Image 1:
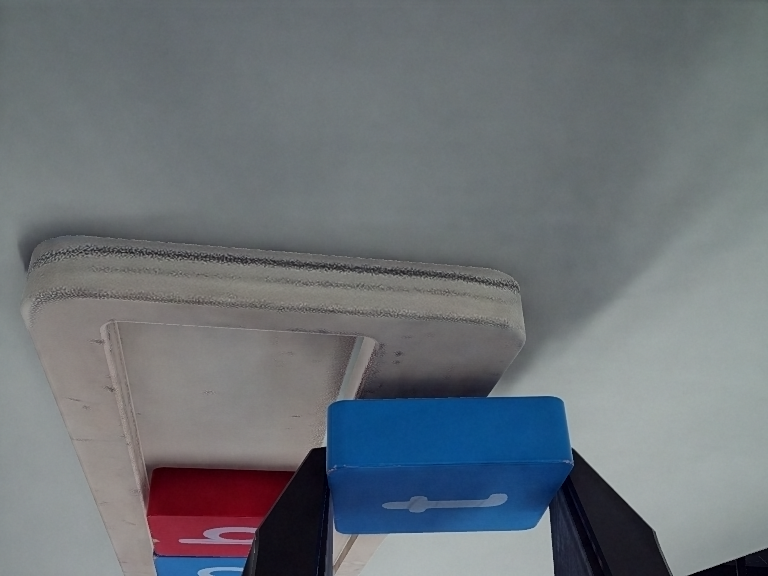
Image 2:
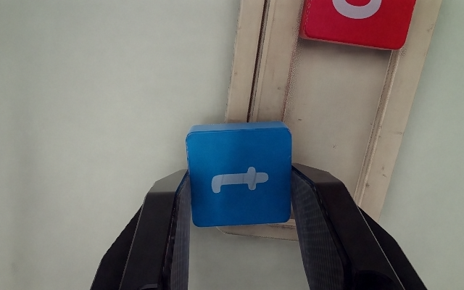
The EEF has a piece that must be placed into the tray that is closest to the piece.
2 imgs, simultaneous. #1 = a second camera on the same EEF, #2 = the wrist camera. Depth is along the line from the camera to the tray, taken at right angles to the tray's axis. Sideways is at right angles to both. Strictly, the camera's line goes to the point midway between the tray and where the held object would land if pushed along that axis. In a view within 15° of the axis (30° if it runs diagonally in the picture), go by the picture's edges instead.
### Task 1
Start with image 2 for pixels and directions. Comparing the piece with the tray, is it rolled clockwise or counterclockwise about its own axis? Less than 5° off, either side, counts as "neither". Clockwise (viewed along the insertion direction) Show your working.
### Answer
Across its leading end, its midline runs from x=191, y=171 to x=286, y=166
Matched to the tray, that would run from x=191, y=163 to x=285, y=174
So it's rolled about 10° counterclockwise
Answer: counterclockwise

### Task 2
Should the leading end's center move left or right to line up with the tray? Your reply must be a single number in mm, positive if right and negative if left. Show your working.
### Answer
Leading end at x=238, y=169, tray at x=327, y=141
Gap along the axis ≈ 4.9 mm
Pushed straight in, it lands at x=238, y=164
Its miss has a component of 88.7 px left
Scale that way ≈ 2.88 px/mm
Offset = 88.7 / 2.88 = 30.8 mm
Answer: +30.8

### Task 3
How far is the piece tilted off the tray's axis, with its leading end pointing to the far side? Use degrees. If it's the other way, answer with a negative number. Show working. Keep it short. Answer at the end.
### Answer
If it were straight, the piece would be seen about 21° from end-on
It's seen about 21° from end-on
Its back end leans 21 - 21 = 0°
Answer: 0

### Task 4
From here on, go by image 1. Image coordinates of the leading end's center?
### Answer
x=438, y=441

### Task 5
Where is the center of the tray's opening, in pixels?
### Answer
x=236, y=431

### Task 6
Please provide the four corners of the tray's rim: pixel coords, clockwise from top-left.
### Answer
x=101, y=321, x=378, y=338, x=317, y=498, x=141, y=493

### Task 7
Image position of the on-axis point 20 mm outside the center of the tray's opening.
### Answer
x=227, y=561

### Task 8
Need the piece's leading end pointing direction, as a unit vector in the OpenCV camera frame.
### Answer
[-0.03, -0.85, 0.53]

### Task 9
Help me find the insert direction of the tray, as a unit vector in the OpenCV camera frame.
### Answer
[-0.03, -0.85, 0.52]

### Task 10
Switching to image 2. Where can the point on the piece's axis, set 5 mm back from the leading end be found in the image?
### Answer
x=239, y=174

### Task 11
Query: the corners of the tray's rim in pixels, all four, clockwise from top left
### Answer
x=298, y=33, x=401, y=47, x=352, y=232, x=264, y=223

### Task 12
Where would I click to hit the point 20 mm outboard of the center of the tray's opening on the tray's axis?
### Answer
x=349, y=160

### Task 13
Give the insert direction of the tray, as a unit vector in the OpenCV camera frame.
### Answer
[-0.02, -0.28, 0.96]

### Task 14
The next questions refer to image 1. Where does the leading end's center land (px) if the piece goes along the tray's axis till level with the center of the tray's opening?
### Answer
x=436, y=410
